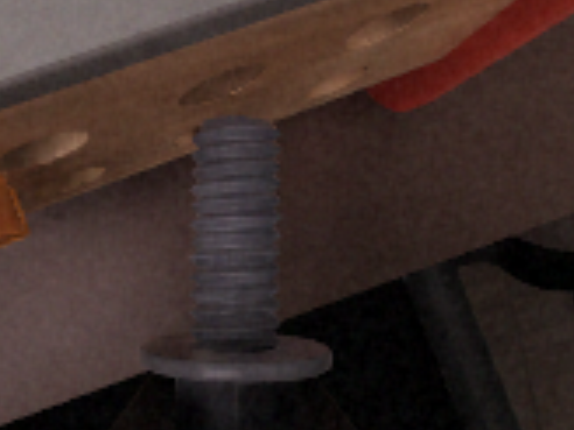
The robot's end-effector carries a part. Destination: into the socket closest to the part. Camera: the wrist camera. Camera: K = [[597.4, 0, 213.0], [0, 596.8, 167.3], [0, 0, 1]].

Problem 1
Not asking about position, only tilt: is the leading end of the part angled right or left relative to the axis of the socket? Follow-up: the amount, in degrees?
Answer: Right, 23 deg

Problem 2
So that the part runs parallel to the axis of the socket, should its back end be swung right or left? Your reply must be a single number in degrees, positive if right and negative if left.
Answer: 23

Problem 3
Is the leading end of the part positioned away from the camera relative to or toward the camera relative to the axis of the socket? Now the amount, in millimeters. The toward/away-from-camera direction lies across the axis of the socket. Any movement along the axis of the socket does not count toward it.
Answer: Unclear from this view: probably between 11.0 mm toward and 0.0 mm. A closer look or another angle would help.
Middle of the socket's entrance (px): (222, 86)
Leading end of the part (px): (239, 123)
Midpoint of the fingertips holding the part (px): (233, 392)
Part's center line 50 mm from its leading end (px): (236, 414)
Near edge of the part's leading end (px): (236, 115)
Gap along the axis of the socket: 8.5 mm
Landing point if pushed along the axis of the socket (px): (221, 81)
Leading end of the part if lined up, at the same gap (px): (239, 127)
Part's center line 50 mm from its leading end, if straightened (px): (352, 393)
